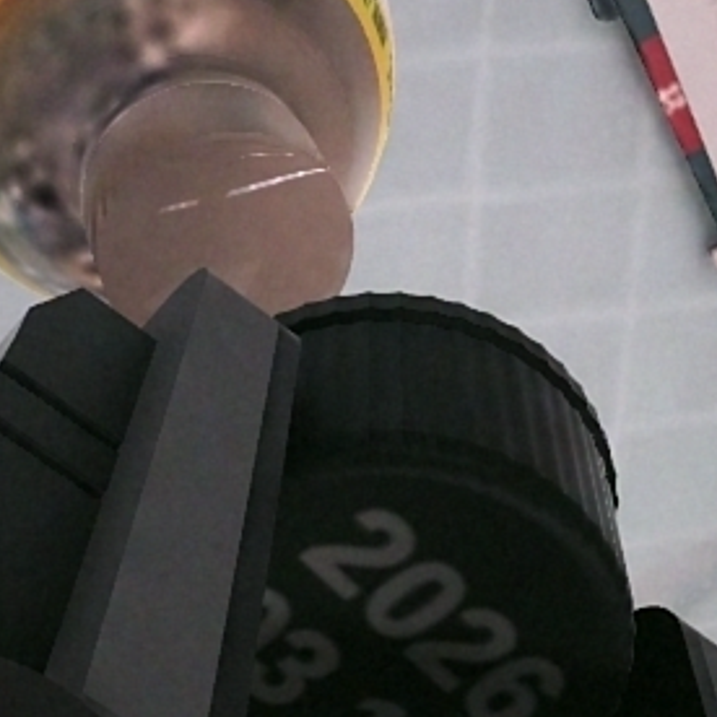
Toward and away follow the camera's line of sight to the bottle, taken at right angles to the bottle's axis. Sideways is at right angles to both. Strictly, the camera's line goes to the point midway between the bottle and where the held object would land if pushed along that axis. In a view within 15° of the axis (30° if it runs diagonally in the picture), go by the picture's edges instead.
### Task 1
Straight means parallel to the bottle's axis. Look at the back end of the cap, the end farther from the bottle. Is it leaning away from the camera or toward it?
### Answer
Toward it

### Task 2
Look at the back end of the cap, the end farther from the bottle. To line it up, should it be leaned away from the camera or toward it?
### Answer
Away

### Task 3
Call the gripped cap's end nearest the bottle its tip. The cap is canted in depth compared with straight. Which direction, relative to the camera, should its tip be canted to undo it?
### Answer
Toward the camera

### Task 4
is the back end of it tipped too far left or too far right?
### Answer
left

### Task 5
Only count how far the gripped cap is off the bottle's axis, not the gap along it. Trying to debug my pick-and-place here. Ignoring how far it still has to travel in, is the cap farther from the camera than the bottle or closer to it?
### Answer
Closer

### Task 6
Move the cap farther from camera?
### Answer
Yes

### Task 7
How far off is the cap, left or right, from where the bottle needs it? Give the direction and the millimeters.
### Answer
3.5 mm right

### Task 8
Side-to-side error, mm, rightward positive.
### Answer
3.5 mm

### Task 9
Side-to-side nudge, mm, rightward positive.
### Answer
-3.5 mm
